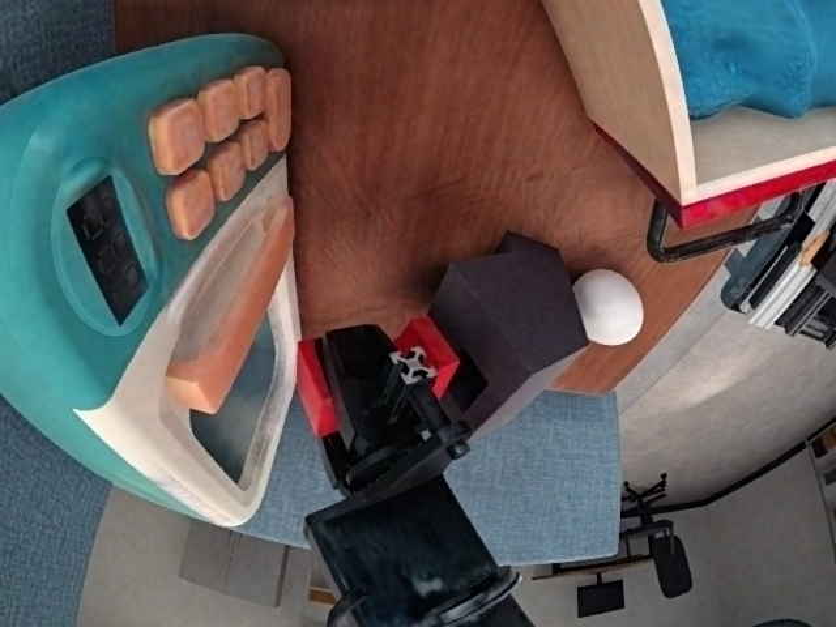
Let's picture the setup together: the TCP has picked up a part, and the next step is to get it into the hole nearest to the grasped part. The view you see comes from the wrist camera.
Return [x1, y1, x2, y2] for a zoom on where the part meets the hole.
[270, 230, 560, 520]
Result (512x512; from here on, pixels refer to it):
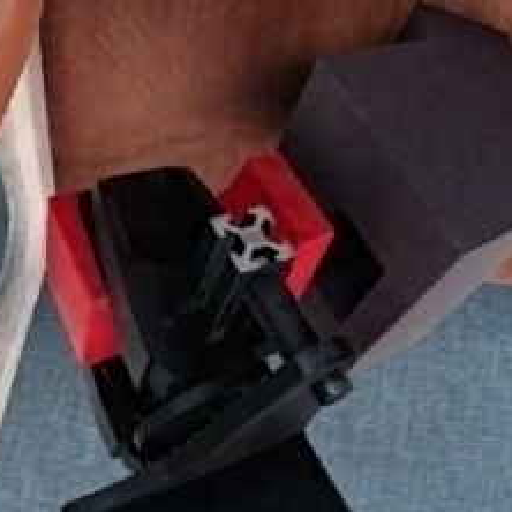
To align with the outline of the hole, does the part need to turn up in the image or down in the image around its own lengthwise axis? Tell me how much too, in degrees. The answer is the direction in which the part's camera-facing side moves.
5.9° down
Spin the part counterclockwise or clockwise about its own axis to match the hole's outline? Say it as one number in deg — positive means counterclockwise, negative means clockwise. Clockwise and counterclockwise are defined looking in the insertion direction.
-5.9
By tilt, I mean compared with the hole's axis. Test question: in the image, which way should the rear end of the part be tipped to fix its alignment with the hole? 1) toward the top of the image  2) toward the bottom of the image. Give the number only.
2
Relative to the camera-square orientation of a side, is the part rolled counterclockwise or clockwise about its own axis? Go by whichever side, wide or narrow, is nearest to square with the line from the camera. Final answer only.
Counterclockwise
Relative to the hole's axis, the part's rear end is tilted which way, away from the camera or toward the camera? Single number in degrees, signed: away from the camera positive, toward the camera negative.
-1.9
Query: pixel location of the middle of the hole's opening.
(333, 256)
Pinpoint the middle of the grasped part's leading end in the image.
(289, 227)
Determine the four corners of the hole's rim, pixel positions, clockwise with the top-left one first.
(325, 182), (385, 272), (340, 324), (289, 243)
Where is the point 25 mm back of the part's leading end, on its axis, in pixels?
(203, 250)
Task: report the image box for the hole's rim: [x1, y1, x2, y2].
[289, 182, 385, 324]
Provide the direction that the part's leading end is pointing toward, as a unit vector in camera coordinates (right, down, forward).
[0.84, -0.16, 0.52]
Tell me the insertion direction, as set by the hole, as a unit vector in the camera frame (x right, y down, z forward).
[0.84, -0.22, 0.51]
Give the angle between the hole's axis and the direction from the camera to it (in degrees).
56.5
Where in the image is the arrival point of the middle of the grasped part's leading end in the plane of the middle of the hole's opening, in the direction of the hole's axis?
(321, 216)
